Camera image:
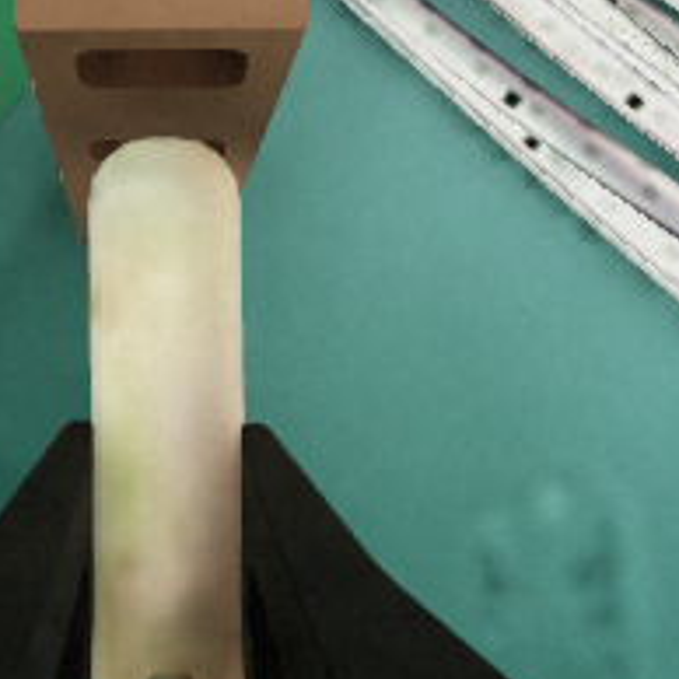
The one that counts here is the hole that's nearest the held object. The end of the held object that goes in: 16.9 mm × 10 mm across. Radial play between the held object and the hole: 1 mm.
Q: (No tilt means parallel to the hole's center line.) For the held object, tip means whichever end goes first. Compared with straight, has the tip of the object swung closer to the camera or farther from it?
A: closer

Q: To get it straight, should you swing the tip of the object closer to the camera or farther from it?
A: farther

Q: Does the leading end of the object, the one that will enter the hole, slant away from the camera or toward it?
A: toward

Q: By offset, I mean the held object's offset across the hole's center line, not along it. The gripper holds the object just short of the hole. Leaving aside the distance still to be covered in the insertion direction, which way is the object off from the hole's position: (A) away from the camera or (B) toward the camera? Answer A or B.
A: A

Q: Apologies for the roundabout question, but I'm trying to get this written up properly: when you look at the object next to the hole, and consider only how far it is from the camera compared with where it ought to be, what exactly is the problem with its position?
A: It's too far from the camera
